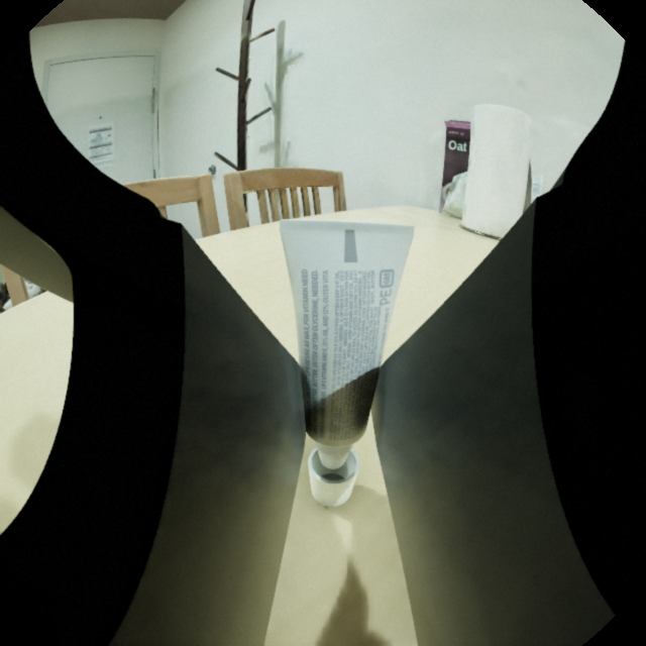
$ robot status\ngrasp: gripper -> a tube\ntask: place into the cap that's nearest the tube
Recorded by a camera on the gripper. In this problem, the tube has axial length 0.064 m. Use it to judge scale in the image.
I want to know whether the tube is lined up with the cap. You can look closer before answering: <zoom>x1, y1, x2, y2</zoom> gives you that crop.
<zoom>270, 370, 410, 510</zoom>
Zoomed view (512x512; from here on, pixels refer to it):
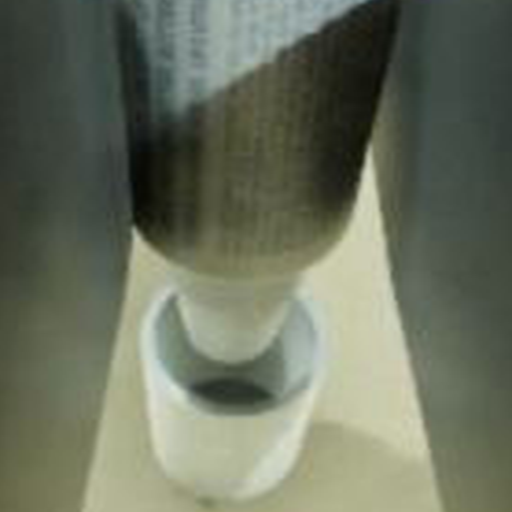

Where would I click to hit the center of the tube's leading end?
(230, 332)

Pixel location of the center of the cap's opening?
(235, 335)

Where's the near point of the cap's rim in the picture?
(228, 404)

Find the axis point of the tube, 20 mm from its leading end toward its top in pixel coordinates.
(246, 153)

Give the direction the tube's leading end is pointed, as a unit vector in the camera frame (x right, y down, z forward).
[-0.03, 0.90, 0.44]

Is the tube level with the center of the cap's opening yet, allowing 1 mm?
yes

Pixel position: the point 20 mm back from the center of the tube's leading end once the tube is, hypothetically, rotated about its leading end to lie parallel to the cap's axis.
(245, 169)

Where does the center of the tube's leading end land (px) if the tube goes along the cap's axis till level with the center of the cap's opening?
(229, 337)

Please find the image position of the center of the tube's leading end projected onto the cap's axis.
(235, 330)

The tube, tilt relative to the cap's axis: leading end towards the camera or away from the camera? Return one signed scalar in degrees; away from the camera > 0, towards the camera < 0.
-4

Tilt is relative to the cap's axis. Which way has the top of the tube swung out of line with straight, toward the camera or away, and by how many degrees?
Away from the camera, 4°

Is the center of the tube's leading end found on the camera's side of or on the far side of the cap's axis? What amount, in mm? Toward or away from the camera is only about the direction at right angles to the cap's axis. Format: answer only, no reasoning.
0 mm

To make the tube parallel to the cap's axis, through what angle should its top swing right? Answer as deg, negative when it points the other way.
0
